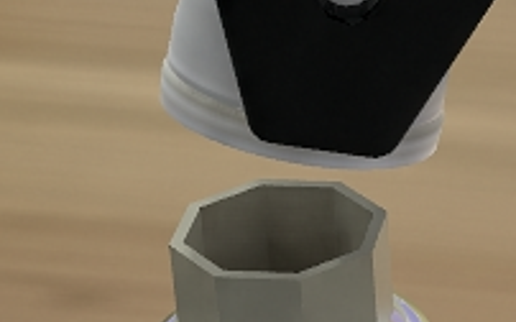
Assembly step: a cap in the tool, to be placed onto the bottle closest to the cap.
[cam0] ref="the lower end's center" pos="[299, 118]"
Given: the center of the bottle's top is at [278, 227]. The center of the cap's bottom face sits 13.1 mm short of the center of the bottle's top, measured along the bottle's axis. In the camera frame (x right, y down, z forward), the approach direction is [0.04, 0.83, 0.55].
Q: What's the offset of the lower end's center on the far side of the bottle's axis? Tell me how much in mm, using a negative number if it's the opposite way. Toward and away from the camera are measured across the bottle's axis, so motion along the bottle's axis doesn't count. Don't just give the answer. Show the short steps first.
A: Lower end at [299, 118], bottle at [278, 227]
Gap along the axis ≈ 13.1 mm
Pushed straight on, it lands at [308, 227]
Its miss has a component of 2.1 px toward the camera
Scale that way ≈ 4.37 px/mm
Offset = 2.1 / 4.37 = 0.5 mm
Answer: -0.5

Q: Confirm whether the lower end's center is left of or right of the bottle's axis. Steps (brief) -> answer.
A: Lower end at [299, 118], bottle at [278, 227]
Gap along the axis ≈ 13.1 mm
Pushed straight on, it lands at [308, 227]
Its miss has a component of 29.1 px right
Scale that way ≈ 9.23 px/mm
Offset = 29.1 / 9.23 = 3.2 mm
Answer: right

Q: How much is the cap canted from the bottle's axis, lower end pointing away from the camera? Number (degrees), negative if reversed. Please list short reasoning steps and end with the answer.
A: If it were straight, the cap would be seen about 64° from end-on
It's seen about 72° from end-on
Its top leans 72 - 64 = 8° away from the camera, so its lower end points toward the camera
Answer: -8

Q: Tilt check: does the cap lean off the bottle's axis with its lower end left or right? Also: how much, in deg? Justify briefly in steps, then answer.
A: Lower end at [299, 118]
10 mm back along its center line: [315, 28]
If it were straight, that would be at [292, 31]
The difference has a component of 23.3 px right
At about 9.58 px/mm, that's 23.3 / 9.58 = 2.4 mm
Its top leans asin(2.4 / 10) = 14° that way, so its lower end points left
Answer: 14 degrees left

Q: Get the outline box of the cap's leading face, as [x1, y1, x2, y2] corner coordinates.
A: [159, 70, 437, 170]

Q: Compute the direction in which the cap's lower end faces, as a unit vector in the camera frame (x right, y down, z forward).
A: [-0.19, 0.89, 0.41]

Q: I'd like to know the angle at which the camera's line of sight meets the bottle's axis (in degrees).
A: 62
